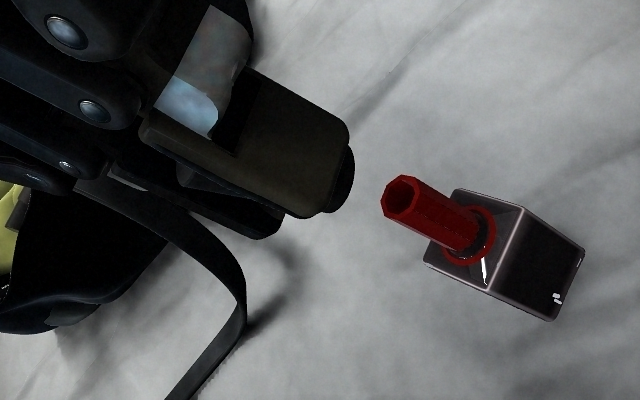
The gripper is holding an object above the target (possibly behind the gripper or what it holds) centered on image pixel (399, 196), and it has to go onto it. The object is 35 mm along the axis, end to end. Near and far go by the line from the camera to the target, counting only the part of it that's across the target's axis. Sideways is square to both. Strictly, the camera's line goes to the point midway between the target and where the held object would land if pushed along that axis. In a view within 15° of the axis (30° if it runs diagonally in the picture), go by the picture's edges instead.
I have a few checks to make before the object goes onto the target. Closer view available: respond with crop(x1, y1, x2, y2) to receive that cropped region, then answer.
crop(250, 130, 430, 310)
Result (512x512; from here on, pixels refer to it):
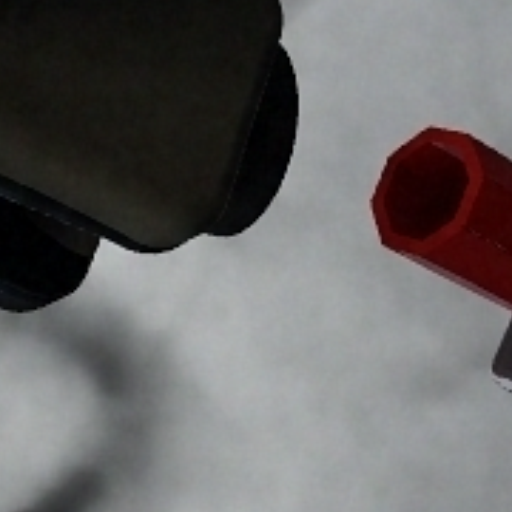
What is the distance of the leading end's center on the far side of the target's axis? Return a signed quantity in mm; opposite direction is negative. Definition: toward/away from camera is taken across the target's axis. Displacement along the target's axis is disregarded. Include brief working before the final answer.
Leading end at [241, 135], target at [425, 190]
Gap along the axis ≈ 22.8 mm
Pushed straight on, it lands at [417, 228]
Its miss has a component of 11.3 px nearer to the camera
Scale that way ≈ 7.94 px/mm
Offset = 11.3 / 7.94 = 1.4 mm
Answer: -1.4
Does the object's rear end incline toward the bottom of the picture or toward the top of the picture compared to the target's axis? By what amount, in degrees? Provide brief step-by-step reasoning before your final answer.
Leading end at [241, 135]
10 mm back along its center line: [133, 111]
If it were straight, that would be at [152, 87]
The difference has a component of 29.5 px toward the bottom of the picture
At about 12.87 px/mm, that's 29.5 / 12.87 = 2.3 mm
Its rear end leans asin(2.3 / 10) = 13° that way, so its leading end points toward the top of the picture
Answer: down, 13°
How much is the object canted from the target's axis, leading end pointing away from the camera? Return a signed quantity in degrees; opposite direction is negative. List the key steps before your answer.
If it were straight, the object would be seen about 51° from end-on
It's seen about 59° from end-on
Its rear end leans 59 - 51 = 8° further from the camera, so its leading end points nearer to the camera
Answer: -8
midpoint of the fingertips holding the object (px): [148, 169]
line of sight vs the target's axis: 45°
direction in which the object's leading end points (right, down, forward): [0.85, 0.17, 0.49]
